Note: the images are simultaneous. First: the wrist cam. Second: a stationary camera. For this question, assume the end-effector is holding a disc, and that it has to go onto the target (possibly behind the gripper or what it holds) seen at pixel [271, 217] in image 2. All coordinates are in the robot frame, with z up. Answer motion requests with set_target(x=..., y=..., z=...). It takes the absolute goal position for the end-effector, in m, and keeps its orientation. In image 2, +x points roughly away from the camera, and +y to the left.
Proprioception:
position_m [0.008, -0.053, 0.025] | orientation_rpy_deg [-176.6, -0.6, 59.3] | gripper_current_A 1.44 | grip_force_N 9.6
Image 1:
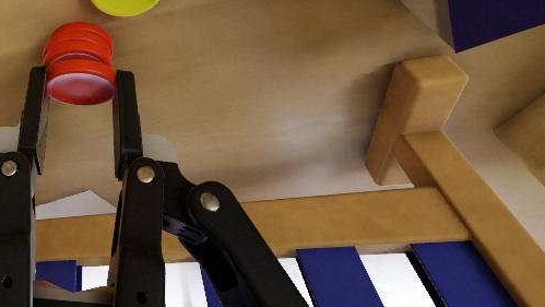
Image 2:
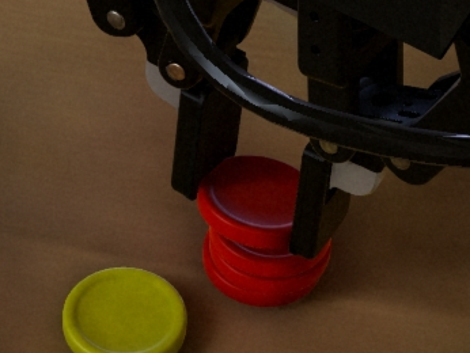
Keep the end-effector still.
set_target(x=0.008, y=-0.053, z=0.025)

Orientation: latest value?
[-176.6, -0.6, 59.3]
